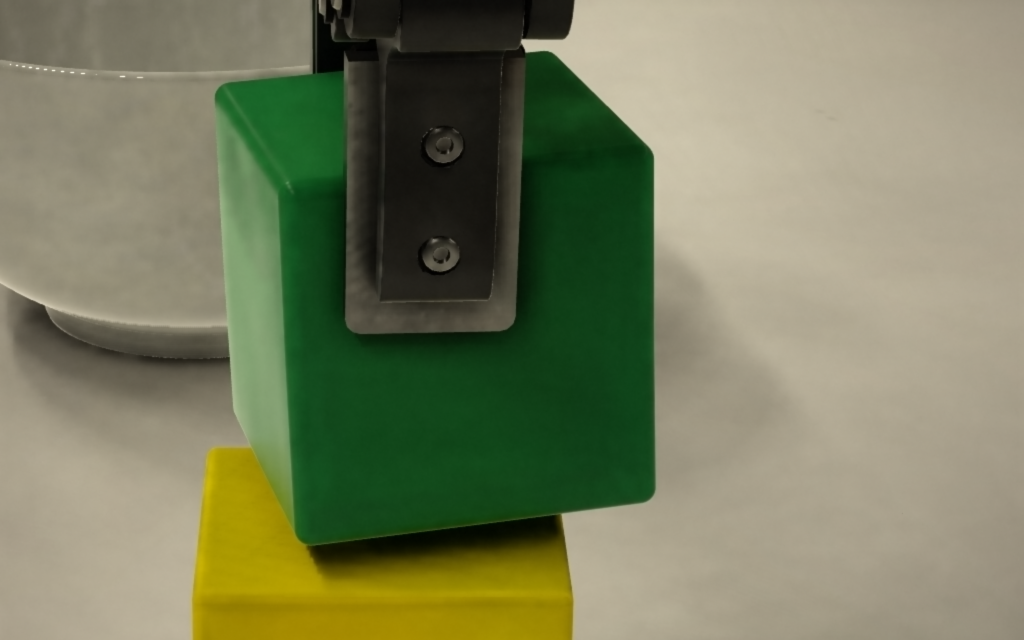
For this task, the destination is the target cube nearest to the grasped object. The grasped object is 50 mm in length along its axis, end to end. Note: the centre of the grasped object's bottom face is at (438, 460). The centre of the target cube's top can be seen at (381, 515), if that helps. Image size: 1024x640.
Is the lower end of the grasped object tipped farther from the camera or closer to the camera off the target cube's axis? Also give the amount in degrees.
0 degrees
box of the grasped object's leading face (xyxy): [232, 378, 659, 553]
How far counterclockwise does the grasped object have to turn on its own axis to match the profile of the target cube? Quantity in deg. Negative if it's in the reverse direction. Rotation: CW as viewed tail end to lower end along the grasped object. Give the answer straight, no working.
-12
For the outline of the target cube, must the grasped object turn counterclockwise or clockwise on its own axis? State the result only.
clockwise
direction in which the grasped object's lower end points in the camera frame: [0.03, 0.94, 0.35]
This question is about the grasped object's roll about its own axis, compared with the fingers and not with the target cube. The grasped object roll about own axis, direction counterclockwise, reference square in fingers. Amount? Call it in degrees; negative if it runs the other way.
7
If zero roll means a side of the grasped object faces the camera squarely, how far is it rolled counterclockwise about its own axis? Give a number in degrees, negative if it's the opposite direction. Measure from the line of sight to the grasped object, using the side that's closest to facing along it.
13
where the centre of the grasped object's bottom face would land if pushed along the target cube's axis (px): (437, 493)
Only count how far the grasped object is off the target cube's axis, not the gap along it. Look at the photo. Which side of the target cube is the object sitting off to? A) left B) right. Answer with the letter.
B
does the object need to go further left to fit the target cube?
yes
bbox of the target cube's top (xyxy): [189, 443, 575, 595]
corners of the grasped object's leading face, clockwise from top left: (232, 418), (562, 378), (659, 506), (298, 553)
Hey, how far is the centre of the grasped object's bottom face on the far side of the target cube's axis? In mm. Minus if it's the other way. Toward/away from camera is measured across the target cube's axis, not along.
7.9
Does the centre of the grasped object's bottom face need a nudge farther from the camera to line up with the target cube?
no
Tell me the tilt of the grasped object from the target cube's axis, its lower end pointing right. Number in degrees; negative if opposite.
3
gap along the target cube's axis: 4.8 mm
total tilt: 3 degrees
